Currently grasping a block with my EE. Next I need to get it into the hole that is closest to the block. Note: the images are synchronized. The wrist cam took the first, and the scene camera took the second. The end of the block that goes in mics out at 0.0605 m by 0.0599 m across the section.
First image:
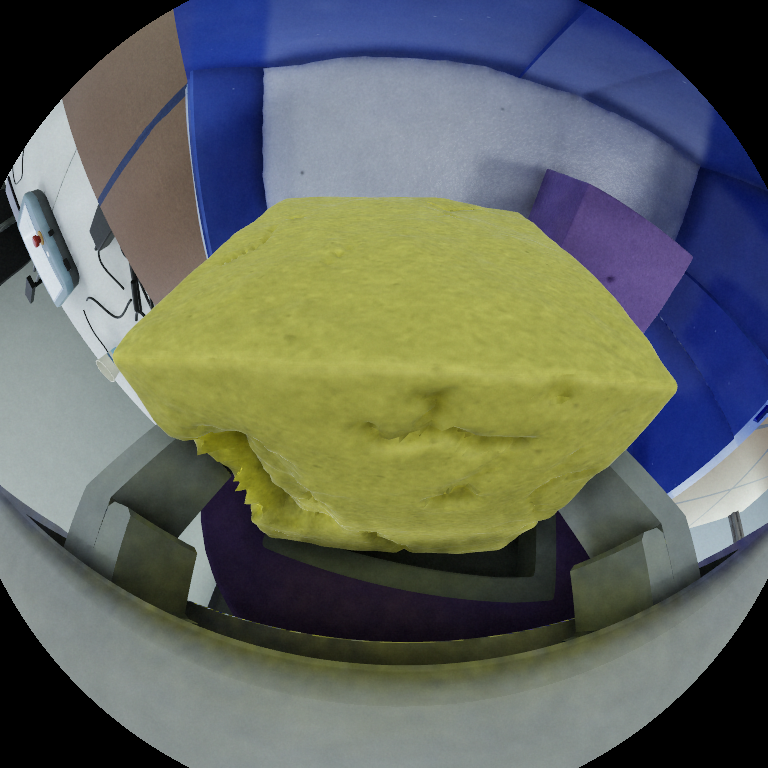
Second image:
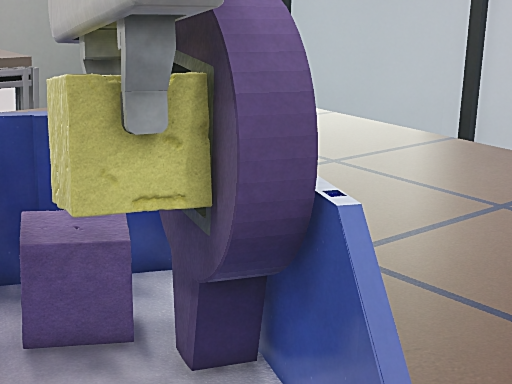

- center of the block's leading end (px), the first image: (389,452)
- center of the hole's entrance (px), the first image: (433,456)
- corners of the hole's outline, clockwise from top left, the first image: (359,364), (527,395), (534,579), (289,533)
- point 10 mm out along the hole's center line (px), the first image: (439,438)
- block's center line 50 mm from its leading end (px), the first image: (401,297)
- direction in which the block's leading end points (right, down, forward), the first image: [-0.02, 0.69, 0.72]
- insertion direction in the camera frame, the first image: [-0.02, 0.69, 0.72]
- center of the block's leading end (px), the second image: (191,137)
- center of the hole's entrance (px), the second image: (185,135)
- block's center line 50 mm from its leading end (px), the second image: (85,142)
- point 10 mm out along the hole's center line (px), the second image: (165,136)
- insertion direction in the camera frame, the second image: [0.93, -0.07, 0.37]
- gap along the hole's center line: 1.4 mm
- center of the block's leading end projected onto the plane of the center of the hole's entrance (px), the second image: (193,137)
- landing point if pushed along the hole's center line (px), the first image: (389,454)
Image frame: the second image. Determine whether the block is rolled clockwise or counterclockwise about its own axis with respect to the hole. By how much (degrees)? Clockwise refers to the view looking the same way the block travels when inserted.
counterclockwise, 10°
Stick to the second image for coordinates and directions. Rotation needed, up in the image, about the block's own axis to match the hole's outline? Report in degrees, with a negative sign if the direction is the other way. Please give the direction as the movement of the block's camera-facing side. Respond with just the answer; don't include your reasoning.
-10
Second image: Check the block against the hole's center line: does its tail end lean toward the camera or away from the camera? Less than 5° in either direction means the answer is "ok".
ok
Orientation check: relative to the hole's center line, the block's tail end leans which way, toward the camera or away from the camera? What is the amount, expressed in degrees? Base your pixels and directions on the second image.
0°
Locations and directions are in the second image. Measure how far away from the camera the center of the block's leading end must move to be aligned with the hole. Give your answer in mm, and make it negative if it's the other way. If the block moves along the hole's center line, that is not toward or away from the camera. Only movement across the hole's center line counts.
13.1
